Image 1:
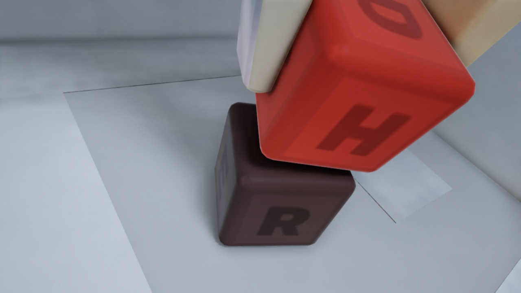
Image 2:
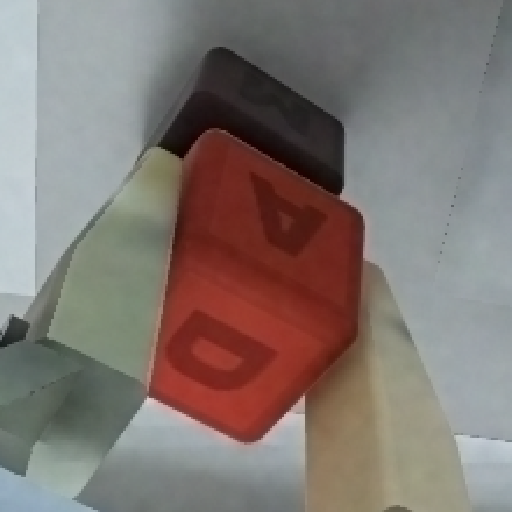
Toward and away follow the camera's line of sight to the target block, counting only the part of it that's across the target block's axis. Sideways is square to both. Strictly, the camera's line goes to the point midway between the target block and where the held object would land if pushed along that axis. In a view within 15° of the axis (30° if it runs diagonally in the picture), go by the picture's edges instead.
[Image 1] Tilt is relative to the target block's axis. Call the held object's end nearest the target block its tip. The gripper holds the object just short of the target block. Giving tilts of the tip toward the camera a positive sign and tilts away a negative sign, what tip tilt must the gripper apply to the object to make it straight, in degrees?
+7°
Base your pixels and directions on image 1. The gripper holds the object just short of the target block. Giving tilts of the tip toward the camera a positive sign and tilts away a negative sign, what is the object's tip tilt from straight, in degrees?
-7°
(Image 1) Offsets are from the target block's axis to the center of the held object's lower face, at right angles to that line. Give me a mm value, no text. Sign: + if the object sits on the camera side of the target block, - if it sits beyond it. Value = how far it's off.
-3.2
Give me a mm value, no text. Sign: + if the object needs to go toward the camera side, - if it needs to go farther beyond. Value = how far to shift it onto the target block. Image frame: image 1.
3.2
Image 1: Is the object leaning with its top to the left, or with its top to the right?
Top to the right
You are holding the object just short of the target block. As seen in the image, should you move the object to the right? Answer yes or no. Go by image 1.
No
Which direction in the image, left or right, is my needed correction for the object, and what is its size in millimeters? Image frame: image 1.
Left, 2.2 mm
